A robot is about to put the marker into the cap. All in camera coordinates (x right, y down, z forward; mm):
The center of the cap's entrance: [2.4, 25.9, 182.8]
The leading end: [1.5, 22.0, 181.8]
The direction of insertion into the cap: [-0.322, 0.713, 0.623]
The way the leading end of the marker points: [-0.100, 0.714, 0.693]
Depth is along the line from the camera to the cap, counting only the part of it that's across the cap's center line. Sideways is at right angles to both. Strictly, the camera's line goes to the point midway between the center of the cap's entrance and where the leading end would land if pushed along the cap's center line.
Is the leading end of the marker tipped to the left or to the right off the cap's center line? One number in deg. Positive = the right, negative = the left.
11.0
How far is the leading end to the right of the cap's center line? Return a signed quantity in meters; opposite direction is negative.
-0.002
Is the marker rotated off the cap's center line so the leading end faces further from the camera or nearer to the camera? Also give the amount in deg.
7.5° further
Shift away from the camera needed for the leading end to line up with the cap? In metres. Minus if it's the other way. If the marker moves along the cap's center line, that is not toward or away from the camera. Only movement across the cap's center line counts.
-0.001
